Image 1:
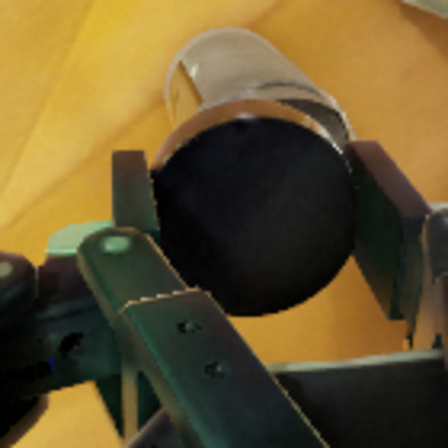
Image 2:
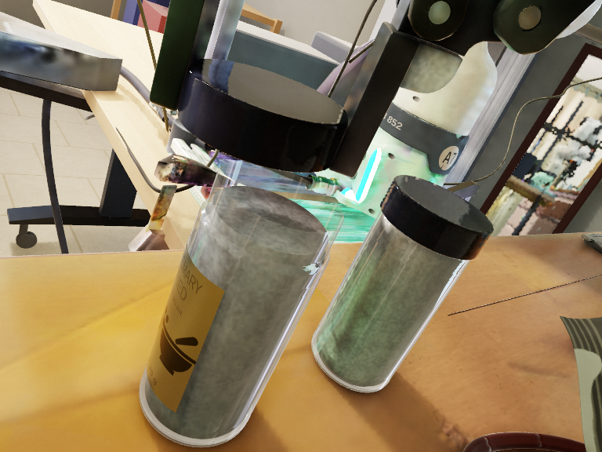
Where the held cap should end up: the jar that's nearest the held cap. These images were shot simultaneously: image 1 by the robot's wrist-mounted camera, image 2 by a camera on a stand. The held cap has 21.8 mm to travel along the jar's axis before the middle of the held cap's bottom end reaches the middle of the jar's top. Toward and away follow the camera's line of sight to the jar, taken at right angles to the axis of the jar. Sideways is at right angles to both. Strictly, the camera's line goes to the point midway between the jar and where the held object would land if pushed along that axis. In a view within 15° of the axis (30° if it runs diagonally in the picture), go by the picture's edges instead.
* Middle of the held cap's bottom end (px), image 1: (247, 198)
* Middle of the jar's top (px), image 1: (280, 168)
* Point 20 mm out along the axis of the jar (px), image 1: (300, 198)
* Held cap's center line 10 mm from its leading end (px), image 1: (253, 218)
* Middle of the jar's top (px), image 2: (272, 217)
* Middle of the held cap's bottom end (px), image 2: (258, 134)
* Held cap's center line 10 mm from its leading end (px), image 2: (269, 100)
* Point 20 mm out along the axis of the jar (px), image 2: (297, 158)
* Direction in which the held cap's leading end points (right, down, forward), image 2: [-0.32, 0.83, 0.46]
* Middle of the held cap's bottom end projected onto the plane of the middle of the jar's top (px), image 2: (233, 200)
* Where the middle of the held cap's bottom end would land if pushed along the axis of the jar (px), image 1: (230, 165)
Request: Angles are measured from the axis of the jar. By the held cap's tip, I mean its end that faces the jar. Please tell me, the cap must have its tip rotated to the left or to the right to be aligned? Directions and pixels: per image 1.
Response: To the left.
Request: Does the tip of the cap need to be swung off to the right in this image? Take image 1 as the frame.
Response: No.
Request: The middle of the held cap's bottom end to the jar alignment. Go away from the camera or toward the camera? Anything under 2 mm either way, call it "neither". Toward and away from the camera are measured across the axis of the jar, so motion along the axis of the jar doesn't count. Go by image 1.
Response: Away
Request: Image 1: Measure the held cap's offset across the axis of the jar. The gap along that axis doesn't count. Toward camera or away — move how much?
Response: 7.3 mm away from the camera.
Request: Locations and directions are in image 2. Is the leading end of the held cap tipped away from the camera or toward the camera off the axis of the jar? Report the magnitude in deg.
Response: Away, 1.6 degrees
